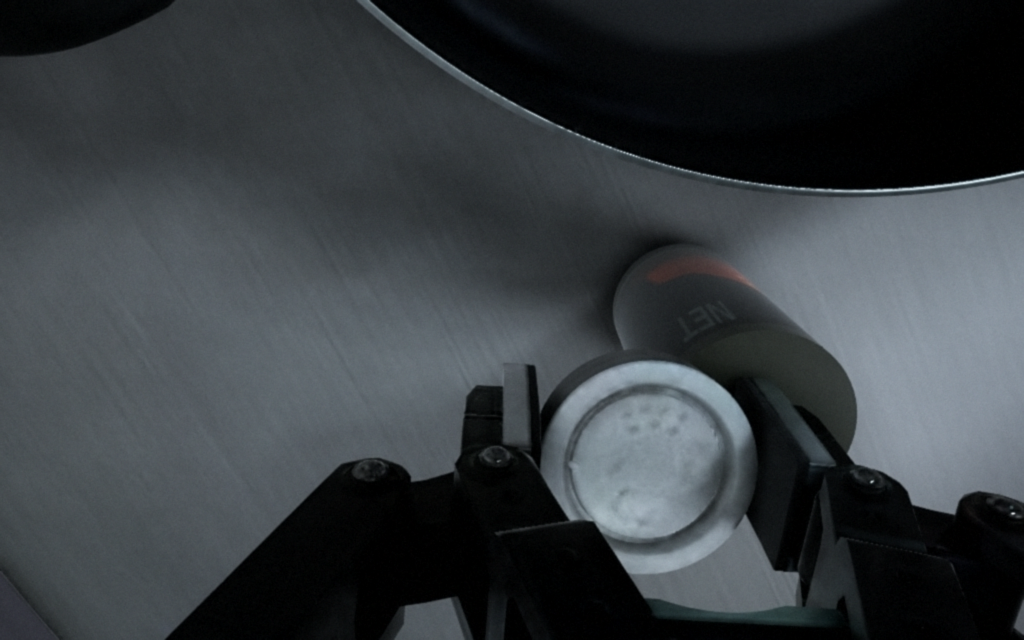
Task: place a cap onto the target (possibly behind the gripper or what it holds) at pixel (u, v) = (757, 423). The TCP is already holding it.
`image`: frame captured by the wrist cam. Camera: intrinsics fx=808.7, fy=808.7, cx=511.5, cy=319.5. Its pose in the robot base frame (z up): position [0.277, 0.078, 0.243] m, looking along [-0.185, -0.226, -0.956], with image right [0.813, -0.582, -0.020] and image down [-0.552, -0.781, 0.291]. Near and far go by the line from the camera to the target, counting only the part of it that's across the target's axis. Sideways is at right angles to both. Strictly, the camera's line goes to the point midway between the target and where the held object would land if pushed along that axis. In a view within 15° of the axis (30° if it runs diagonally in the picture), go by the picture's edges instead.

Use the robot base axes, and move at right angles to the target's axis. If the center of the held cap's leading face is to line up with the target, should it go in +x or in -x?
+x
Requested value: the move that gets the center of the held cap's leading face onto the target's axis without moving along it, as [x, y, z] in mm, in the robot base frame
[22.6, -13.4, 0.0]
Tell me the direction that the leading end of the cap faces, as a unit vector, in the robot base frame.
[-0.14, -0.09, -0.99]
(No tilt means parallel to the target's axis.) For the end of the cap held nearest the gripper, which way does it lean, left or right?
right
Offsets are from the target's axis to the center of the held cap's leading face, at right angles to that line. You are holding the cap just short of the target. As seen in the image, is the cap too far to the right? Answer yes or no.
No
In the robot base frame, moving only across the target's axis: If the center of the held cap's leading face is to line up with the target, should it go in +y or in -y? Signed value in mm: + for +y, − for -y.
-13
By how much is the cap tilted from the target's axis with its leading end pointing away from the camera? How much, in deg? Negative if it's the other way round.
6.2
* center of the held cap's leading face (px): (634, 449)
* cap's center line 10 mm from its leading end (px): (645, 465)
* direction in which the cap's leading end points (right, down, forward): [-0.05, -0.14, 0.99]
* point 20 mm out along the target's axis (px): (787, 468)
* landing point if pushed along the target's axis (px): (629, 432)
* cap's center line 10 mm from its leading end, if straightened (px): (641, 473)
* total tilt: 9.5°
